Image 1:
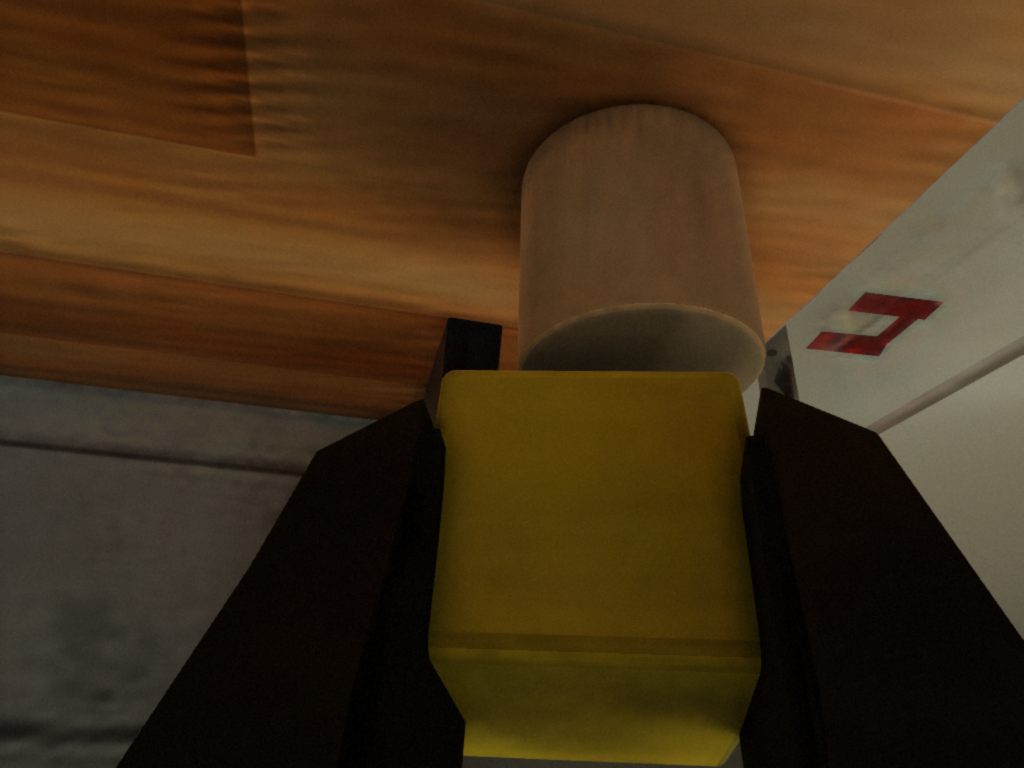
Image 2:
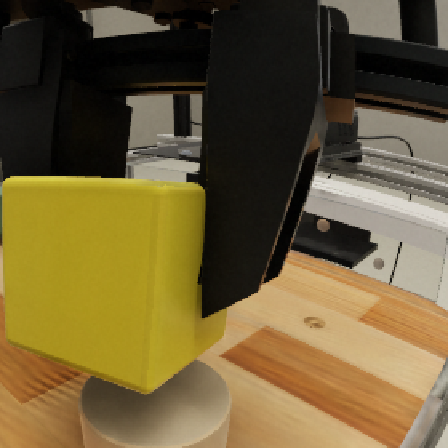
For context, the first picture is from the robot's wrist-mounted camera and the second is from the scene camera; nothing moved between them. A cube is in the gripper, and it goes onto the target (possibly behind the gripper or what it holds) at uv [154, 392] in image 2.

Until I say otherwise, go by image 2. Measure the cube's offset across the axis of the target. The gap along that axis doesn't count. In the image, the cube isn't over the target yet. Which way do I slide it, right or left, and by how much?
Right, 5.9 mm
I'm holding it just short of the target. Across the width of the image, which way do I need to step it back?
To the right.
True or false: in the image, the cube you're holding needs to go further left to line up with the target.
False
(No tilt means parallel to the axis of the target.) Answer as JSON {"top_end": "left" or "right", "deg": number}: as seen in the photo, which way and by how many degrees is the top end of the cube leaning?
{"top_end": "right", "deg": 6}
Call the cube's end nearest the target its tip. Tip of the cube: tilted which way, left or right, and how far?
6° to the left
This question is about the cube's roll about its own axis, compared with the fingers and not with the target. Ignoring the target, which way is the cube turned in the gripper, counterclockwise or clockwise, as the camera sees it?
It's turned clockwise in the gripper.
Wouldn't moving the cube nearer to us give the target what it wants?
Yes
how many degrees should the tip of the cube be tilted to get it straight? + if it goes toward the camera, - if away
-11°
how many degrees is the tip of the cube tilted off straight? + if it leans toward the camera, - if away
+11°
